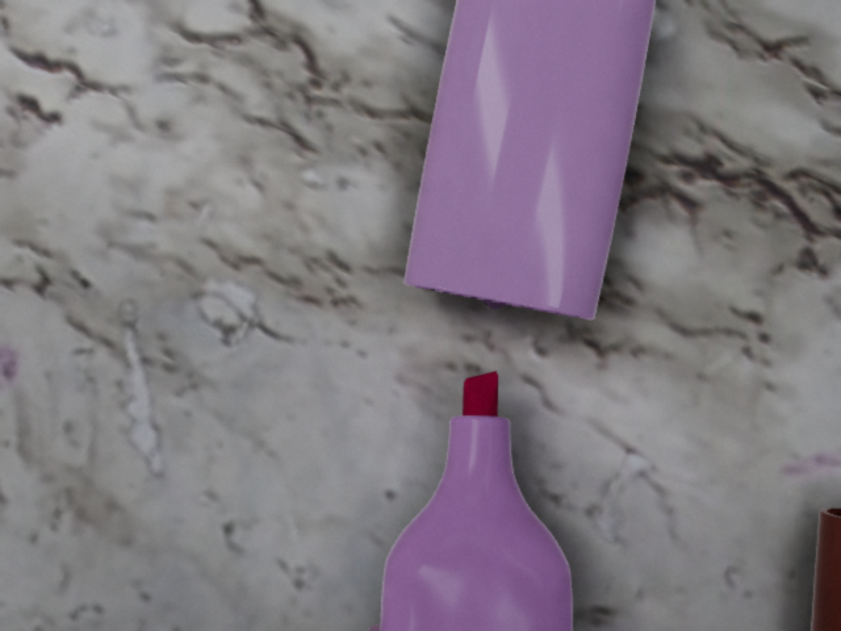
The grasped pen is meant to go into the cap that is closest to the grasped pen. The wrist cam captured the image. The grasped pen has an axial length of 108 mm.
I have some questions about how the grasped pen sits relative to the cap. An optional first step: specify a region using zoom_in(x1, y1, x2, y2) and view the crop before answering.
zoom_in(220, 191, 660, 631)
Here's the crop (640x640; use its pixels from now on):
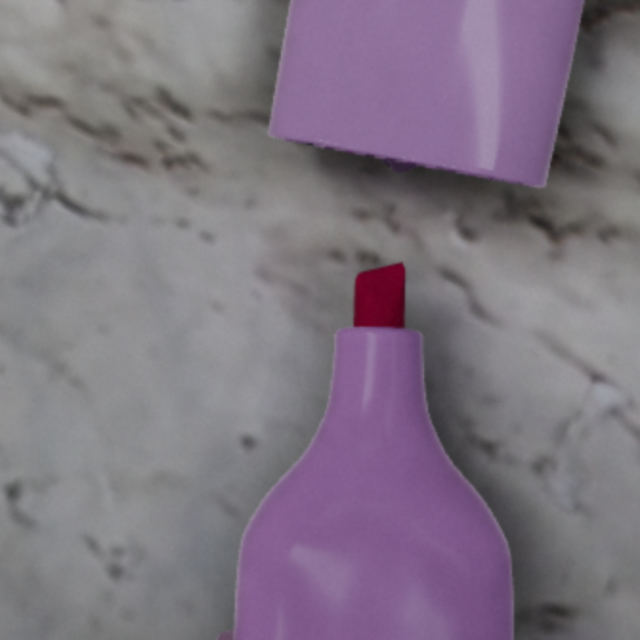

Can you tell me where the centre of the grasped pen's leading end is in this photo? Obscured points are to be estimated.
x=380, y=261

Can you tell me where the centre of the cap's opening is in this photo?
x=405, y=161

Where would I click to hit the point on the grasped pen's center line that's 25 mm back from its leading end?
x=374, y=572

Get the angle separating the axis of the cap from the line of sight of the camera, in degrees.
90°

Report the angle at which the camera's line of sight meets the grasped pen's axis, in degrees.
82°

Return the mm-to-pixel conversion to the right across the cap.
11.8

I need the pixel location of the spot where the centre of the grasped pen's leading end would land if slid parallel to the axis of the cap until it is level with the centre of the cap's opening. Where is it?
x=399, y=160

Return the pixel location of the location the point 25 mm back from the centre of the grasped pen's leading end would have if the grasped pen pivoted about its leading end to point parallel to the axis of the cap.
x=325, y=553

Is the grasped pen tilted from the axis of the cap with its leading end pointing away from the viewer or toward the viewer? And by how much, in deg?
Away, 12°

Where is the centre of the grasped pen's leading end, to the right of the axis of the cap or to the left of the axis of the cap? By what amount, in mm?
Left, 0.5 mm

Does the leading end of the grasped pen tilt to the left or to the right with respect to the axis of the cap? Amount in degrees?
Left, 10°

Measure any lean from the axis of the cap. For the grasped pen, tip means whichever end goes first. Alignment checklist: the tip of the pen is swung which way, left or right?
left
